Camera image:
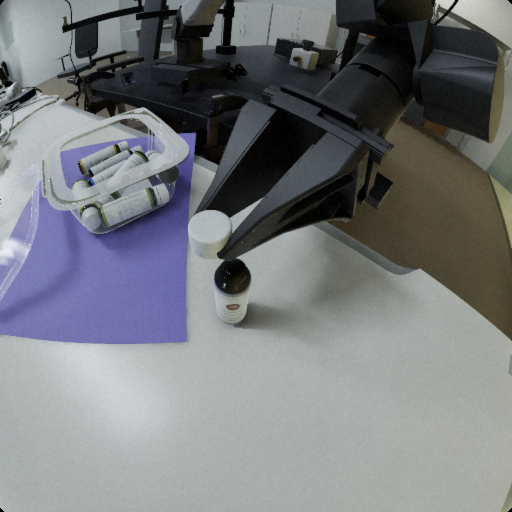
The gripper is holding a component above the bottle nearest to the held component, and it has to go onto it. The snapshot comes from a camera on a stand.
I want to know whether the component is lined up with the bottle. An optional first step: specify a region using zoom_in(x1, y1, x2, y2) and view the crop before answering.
zoom_in(180, 210, 290, 320)
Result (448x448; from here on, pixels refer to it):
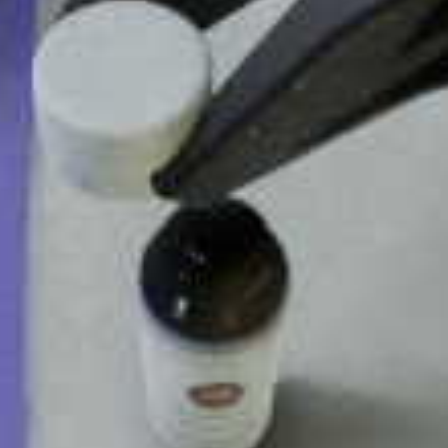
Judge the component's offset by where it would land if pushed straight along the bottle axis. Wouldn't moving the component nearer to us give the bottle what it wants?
Yes
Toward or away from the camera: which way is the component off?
Away from the camera
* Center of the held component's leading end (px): (125, 132)
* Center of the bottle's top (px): (216, 240)
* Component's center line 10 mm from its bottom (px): (122, 80)
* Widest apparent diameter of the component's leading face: 167 px
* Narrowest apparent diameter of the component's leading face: 133 px
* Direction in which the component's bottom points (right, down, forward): [-0.11, 0.56, 0.82]
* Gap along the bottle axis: 23.8 mm
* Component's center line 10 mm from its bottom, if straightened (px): (121, 80)
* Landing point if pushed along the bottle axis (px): (133, 232)
